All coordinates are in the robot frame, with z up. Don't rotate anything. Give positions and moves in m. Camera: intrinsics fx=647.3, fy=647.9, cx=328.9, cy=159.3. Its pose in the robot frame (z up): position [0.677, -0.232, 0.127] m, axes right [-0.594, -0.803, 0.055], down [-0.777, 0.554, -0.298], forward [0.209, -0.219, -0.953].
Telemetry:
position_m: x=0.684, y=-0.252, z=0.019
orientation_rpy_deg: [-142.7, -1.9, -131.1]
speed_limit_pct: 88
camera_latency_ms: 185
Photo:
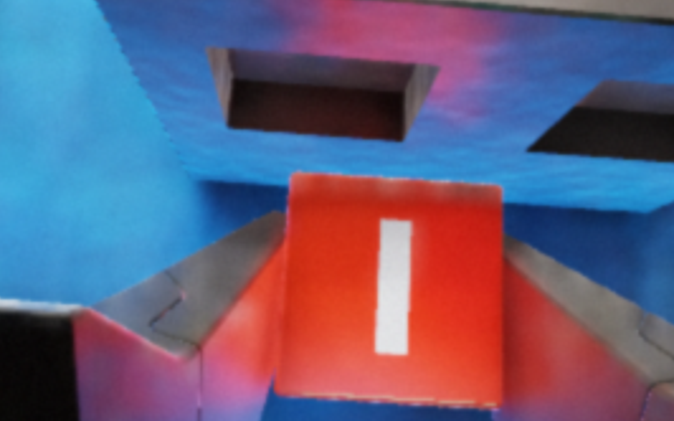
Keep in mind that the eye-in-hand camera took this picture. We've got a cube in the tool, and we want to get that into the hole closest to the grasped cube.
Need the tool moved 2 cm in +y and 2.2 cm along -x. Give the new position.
x=0.662, y=-0.232, z=0.019
